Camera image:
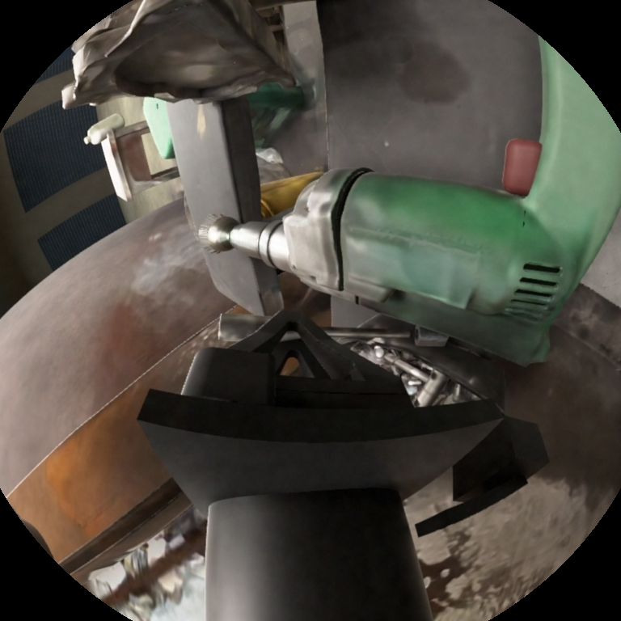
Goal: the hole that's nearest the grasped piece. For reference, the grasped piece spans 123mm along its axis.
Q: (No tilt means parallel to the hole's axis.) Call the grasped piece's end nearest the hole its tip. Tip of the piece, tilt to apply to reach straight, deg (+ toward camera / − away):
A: 26°
